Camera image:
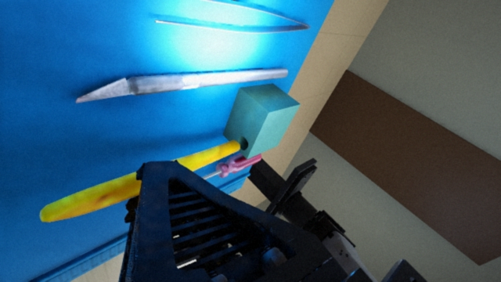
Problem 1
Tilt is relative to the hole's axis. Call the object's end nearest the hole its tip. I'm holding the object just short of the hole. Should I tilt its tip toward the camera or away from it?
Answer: Toward the camera.
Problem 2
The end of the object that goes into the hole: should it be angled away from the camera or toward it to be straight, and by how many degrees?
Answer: Toward the camera, 11°
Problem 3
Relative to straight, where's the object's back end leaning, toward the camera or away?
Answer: It's leaning toward the camera.
